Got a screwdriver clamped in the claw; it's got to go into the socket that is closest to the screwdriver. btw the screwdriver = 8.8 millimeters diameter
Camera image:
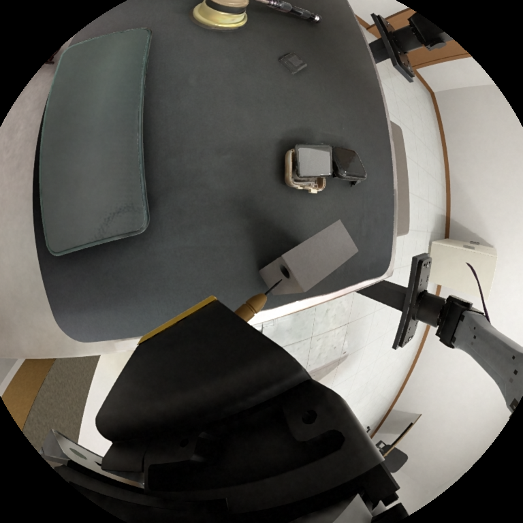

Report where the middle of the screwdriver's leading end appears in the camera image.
(281, 279)

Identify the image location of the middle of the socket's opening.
(284, 271)

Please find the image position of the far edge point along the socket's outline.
(282, 272)

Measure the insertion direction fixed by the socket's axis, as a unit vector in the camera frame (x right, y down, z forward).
[0.82, -0.49, 0.28]

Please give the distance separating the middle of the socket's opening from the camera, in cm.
11.7 cm

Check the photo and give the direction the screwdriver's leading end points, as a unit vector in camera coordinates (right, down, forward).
[0.71, -0.59, 0.38]

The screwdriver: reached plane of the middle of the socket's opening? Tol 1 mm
no

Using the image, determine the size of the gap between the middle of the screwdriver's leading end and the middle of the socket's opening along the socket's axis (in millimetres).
4.9

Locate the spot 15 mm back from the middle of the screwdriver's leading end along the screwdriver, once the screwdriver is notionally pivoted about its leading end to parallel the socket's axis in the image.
(259, 293)

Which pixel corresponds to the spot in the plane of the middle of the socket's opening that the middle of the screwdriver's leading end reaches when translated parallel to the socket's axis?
(288, 275)

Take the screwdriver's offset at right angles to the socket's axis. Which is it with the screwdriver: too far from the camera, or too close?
Too close to the camera, 2.5 mm.

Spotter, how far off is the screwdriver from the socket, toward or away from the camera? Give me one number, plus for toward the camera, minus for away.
+2.5 mm

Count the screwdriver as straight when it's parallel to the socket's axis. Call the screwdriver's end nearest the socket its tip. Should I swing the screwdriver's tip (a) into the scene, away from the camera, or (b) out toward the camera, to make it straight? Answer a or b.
b

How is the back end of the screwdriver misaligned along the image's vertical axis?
Tilted down

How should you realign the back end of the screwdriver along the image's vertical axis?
Tilt it up

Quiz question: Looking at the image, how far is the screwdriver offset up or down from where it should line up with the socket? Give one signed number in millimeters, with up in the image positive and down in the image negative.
-3.1 mm

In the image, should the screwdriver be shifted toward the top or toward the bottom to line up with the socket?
Toward the top
